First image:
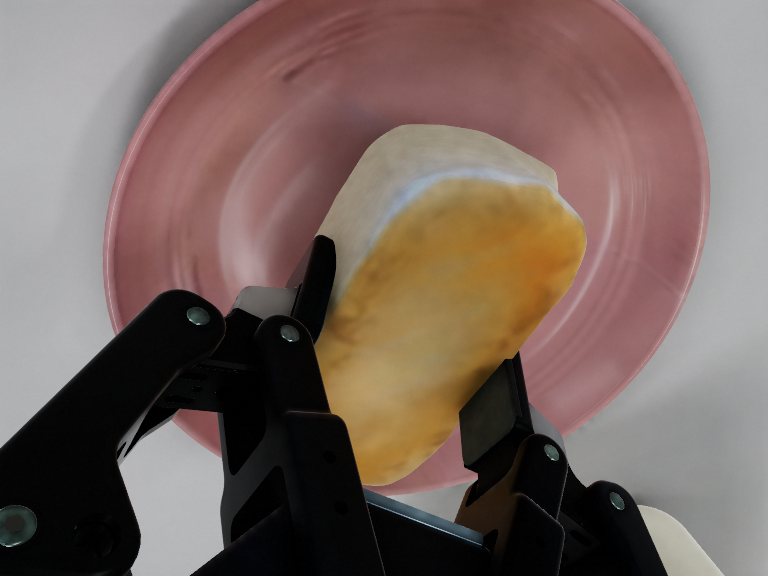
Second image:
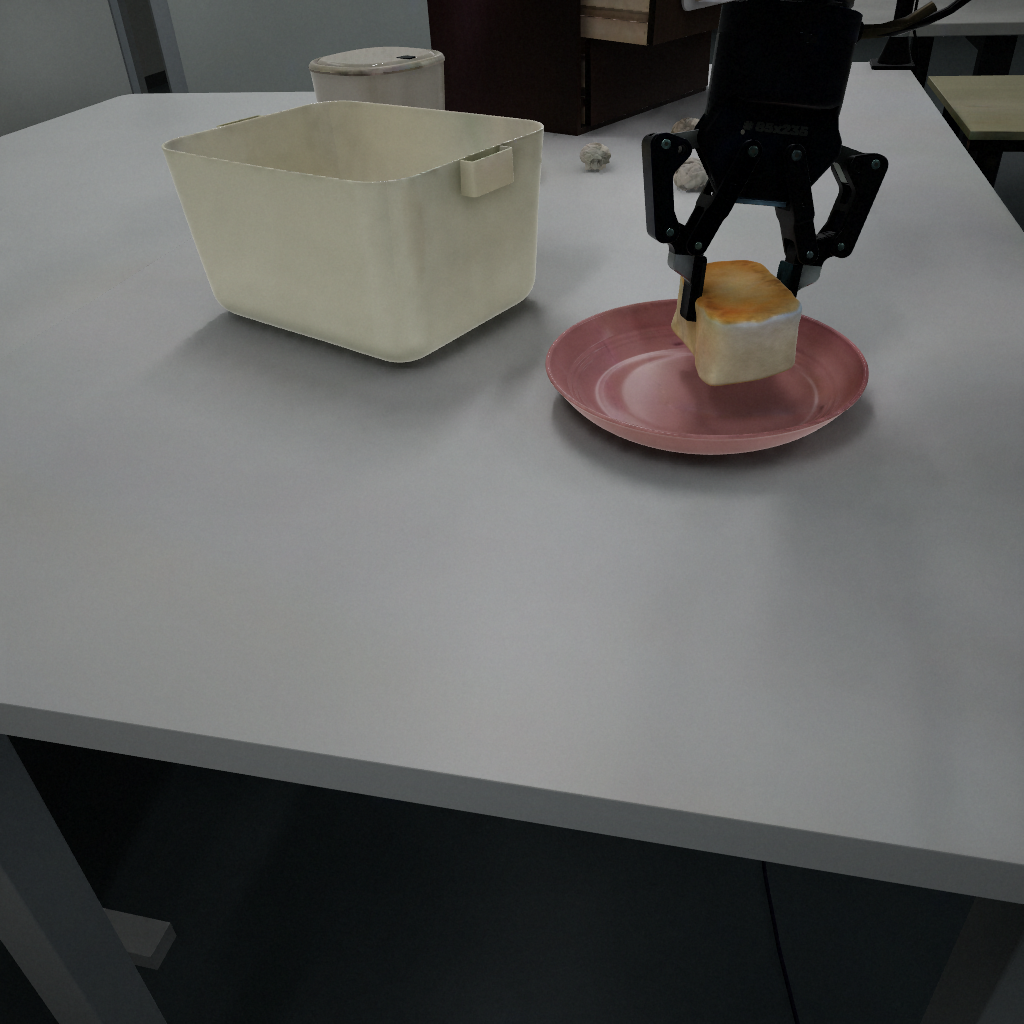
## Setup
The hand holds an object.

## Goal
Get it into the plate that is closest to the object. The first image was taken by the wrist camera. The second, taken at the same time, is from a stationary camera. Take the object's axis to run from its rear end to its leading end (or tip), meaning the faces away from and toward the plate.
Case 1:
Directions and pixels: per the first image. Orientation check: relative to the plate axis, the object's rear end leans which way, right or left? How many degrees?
right, 1°
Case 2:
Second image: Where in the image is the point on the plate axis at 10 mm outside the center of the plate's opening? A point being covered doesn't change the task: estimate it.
[703, 343]
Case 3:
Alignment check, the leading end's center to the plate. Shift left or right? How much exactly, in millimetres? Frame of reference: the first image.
right, 11 mm
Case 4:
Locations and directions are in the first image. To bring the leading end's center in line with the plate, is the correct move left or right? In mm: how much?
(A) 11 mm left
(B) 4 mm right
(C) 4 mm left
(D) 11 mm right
D
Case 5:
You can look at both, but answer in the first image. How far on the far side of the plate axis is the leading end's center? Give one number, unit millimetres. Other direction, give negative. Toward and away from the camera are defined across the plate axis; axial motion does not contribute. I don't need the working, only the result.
-14
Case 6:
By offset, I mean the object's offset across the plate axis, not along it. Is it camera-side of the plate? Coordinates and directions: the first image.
Yes.
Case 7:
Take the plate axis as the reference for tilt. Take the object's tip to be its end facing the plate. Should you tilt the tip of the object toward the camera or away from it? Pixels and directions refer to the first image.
away
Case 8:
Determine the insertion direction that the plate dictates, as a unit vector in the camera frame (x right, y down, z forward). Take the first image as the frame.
[-0.18, -0.52, 0.84]
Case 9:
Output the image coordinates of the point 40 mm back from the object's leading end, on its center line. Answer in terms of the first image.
[423, 366]
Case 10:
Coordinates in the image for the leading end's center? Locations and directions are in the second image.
[731, 346]
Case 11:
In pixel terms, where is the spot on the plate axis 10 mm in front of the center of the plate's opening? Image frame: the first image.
[435, 307]
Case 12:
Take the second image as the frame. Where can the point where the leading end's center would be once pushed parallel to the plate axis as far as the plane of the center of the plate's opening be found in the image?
[730, 356]
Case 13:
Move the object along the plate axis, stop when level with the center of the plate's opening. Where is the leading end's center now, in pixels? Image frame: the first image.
[384, 269]
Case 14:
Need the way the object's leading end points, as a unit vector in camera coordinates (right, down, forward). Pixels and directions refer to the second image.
[0.12, 0.83, 0.55]
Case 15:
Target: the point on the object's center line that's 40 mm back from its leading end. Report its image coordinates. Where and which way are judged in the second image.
[731, 285]
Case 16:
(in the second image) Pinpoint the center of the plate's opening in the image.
[702, 357]
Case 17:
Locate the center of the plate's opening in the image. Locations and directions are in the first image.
[427, 290]
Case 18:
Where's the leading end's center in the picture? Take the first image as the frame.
[388, 280]
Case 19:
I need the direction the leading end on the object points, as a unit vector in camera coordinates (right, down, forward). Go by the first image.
[-0.22, -0.57, 0.79]
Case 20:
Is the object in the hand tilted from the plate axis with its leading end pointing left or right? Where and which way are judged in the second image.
right
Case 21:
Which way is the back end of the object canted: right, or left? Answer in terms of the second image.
It's canted left.
